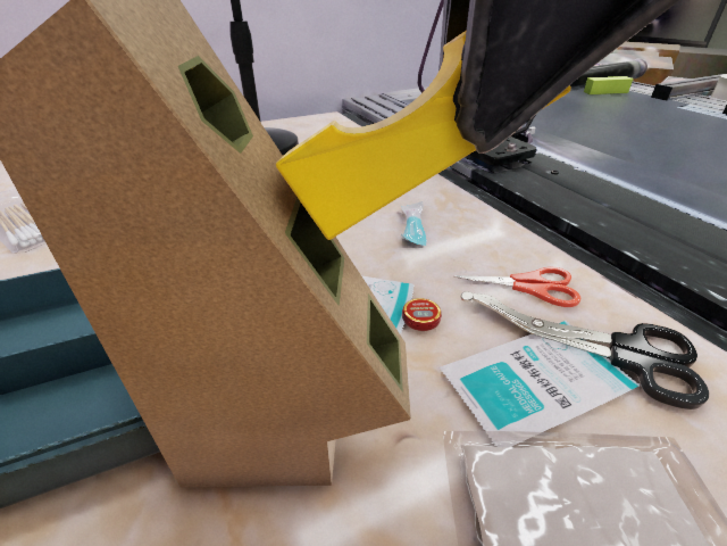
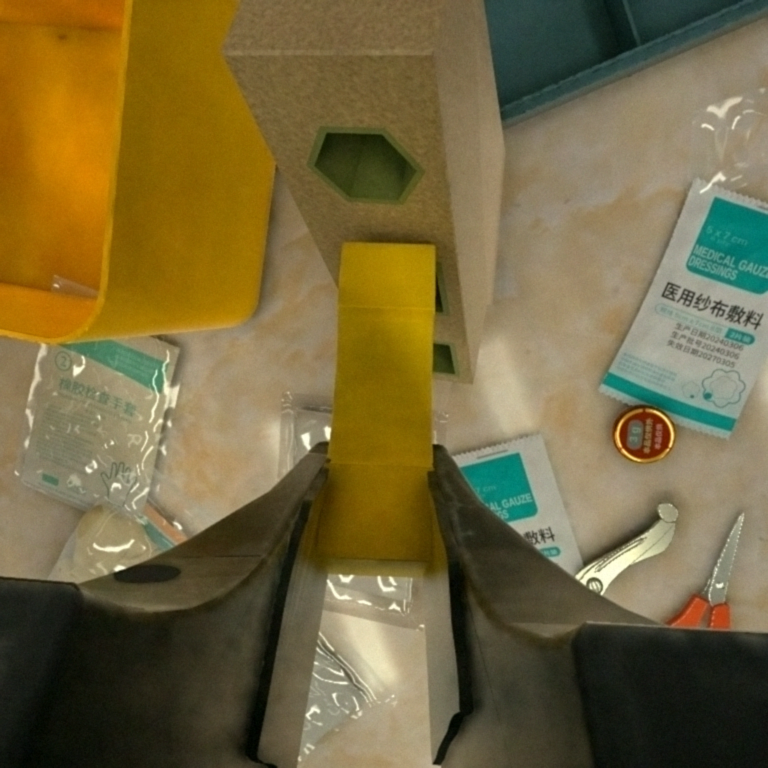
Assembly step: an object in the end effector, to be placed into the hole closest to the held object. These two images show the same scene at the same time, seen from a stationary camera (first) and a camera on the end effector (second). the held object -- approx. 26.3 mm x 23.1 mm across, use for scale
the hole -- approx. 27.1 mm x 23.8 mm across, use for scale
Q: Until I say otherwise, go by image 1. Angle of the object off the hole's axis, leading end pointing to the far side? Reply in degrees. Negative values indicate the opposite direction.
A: -8
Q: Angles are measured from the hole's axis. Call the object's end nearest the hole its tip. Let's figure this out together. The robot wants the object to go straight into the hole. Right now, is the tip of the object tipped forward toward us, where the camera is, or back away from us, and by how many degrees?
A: Forward toward us, 8 degrees.
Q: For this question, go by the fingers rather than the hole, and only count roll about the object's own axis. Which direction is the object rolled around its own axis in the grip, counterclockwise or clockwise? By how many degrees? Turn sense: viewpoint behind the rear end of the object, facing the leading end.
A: 0°
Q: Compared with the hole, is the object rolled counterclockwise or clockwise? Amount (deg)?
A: Clockwise, 10°
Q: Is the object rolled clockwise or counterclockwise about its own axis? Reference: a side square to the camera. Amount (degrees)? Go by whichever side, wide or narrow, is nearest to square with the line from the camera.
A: Counterclockwise, 8°
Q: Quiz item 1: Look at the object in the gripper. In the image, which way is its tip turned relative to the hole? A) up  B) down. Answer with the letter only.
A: B
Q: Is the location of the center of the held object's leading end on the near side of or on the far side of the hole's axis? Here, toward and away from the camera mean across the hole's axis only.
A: Near side
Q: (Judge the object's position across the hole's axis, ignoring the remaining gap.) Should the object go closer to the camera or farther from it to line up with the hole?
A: Farther
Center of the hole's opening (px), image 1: [318, 247]
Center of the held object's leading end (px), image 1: [305, 195]
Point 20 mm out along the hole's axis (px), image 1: [372, 223]
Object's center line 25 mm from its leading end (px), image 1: [374, 150]
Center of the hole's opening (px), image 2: [400, 287]
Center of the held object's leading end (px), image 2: [388, 272]
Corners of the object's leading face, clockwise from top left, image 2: [342, 240], [435, 242], [428, 301], [348, 298]
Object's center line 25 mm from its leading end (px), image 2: [384, 355]
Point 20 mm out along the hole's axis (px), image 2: [386, 347]
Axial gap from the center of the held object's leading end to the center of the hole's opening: 5.9 mm
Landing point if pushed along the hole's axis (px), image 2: [393, 253]
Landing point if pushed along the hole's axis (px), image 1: [289, 203]
